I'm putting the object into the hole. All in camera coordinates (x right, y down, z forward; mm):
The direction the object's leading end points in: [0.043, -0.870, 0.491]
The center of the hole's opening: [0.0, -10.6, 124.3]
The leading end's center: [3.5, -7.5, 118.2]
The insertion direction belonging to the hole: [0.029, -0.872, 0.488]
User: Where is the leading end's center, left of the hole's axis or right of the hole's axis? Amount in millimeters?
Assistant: Right, 3.7 mm

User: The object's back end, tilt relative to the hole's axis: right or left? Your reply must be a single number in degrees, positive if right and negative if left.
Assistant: -1

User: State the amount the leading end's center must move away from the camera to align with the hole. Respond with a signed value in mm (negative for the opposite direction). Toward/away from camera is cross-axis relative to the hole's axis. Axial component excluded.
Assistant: 3.8

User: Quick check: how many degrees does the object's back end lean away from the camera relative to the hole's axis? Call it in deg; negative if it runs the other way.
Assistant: 0
